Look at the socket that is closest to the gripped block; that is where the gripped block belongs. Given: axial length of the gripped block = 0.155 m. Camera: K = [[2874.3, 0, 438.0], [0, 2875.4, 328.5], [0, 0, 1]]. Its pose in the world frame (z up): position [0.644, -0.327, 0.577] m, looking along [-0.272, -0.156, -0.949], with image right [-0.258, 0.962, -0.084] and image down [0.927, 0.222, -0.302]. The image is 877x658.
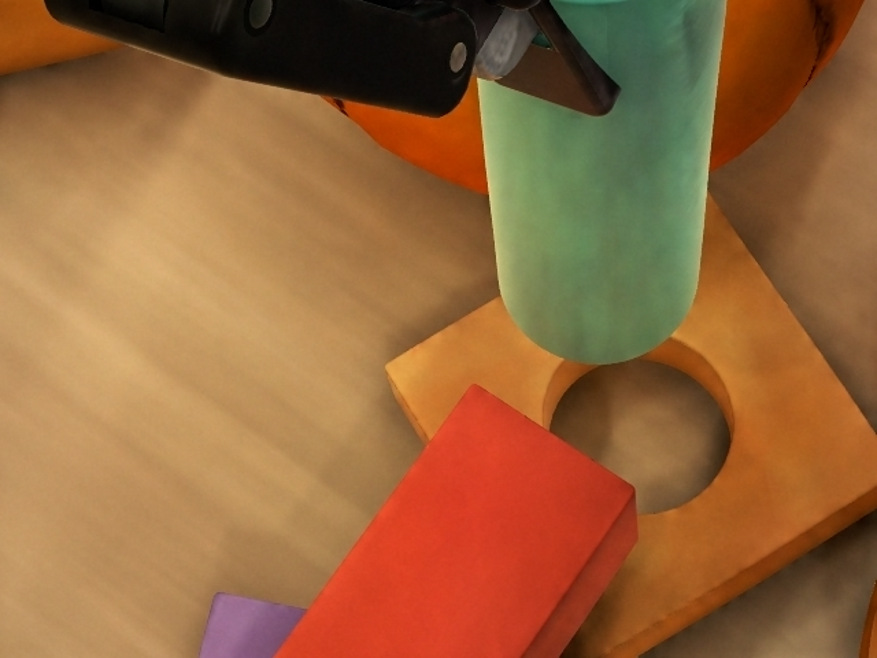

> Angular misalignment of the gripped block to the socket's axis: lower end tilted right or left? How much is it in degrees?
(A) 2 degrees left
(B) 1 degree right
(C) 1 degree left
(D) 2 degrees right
A
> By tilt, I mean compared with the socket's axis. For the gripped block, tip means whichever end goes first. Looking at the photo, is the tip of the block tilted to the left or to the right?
To the left.
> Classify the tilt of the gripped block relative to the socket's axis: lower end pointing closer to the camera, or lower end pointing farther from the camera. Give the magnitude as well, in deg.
1 degree closer
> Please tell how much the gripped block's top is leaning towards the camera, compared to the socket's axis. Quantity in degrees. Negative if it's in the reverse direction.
-1
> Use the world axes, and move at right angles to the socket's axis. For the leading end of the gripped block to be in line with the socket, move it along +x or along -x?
+x
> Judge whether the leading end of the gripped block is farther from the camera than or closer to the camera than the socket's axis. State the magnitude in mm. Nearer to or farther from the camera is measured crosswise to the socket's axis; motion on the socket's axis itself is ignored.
16 mm farther
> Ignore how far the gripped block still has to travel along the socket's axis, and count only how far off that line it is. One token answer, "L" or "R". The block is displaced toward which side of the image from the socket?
L
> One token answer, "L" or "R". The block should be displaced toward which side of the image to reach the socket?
R
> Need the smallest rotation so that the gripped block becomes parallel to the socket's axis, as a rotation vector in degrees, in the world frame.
[2, 2, 0]
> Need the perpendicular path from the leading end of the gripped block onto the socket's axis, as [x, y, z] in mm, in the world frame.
[13.3, 9.6, 0.0]
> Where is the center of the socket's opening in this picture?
[636, 421]
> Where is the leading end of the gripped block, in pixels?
[598, 272]
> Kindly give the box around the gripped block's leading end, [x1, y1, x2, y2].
[498, 180, 698, 366]
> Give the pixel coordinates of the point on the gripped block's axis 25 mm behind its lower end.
[598, 223]
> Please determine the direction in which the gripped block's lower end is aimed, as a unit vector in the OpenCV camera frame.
[0.05, 0.33, 0.94]
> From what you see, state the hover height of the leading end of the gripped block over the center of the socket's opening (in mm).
48
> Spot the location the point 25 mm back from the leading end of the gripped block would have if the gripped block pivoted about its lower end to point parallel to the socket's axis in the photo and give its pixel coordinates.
[593, 227]
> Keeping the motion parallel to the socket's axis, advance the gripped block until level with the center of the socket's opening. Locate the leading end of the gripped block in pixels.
[605, 349]
